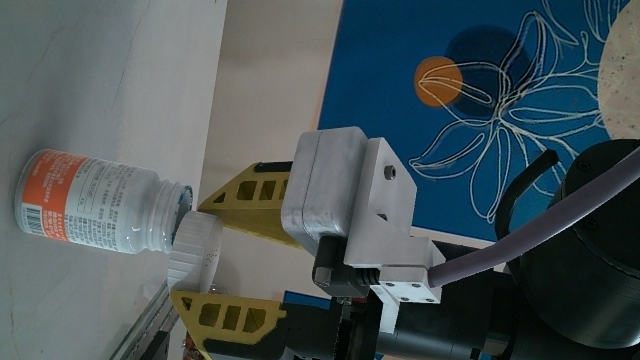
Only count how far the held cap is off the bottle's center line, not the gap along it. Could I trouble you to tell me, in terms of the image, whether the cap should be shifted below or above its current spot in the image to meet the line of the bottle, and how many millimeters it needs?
Above, 16 mm
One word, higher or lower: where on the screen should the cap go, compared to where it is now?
higher
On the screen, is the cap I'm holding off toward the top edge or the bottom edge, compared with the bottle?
bottom
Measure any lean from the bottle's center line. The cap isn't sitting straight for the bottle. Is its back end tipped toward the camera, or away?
Toward
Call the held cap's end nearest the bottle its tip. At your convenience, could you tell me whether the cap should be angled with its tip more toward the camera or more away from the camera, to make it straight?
Toward
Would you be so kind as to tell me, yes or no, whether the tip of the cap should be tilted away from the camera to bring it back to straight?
No
